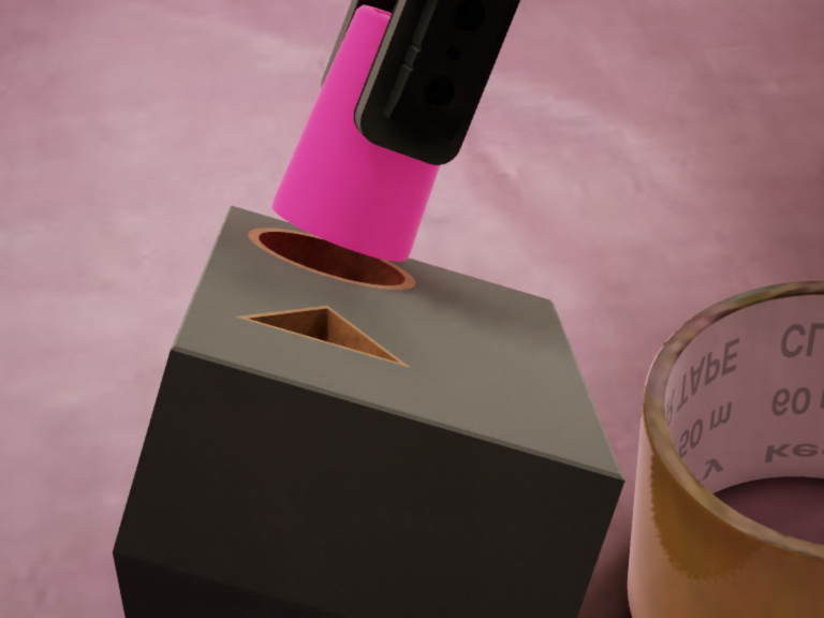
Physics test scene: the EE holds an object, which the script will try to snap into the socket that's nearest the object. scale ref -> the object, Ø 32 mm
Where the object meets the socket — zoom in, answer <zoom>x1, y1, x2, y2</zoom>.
<zoom>190, 90, 470, 370</zoom>
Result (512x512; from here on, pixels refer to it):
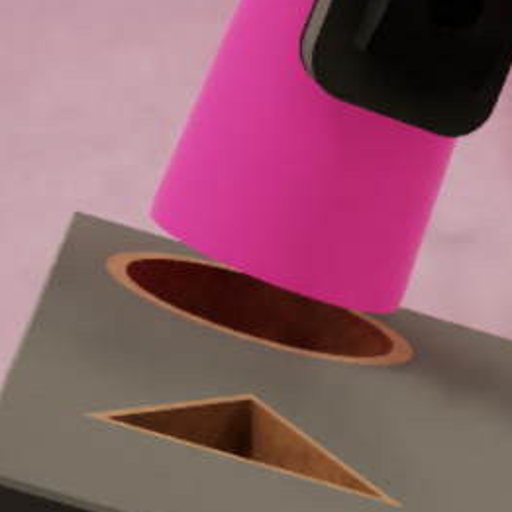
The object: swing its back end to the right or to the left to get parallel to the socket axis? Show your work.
Leading end at (274,258)
10 mm back along its center line: (305,180)
If it were straight, that would be at (298,178)
The difference has a component of 6.6 px to the right
At about 8.57 px/mm, that's 6.6 / 8.57 = 0.8 mm
Its back end leans asin(0.8 / 10) = 5° that way, so its leading end points to the left
Answer: left
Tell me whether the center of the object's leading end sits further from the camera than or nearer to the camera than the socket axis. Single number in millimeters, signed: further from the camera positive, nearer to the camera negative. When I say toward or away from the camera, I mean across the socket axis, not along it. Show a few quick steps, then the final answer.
Leading end at (274,258), socket at (260,306)
Gap along the axis ≈ 6.0 mm
Pushed straight in, it lands at (259,306)
Its miss has a component of 0.4 px further from the camera
Scale that way ≈ 1.75 px/mm
Offset = 0.4 / 1.75 = 0.2 mm
Answer: +0.2
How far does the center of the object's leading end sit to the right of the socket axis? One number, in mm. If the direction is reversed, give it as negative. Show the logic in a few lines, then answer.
Leading end at (274,258), socket at (260,306)
Gap along the axis ≈ 6.0 mm
Pushed straight in, it lands at (259,306)
Its miss has a component of 0.6 px to the left
Scale that way ≈ 8.5 px/mm
Offset = 0.6 / 8.5 = 0.1 mm
Answer: -0.1
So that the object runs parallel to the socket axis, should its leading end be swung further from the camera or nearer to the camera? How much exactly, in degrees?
further, 1°
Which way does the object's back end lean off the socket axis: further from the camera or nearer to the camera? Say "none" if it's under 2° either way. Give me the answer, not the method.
none
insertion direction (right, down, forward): [-0.29, 0.93, 0.22]
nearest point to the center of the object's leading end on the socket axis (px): (274,259)
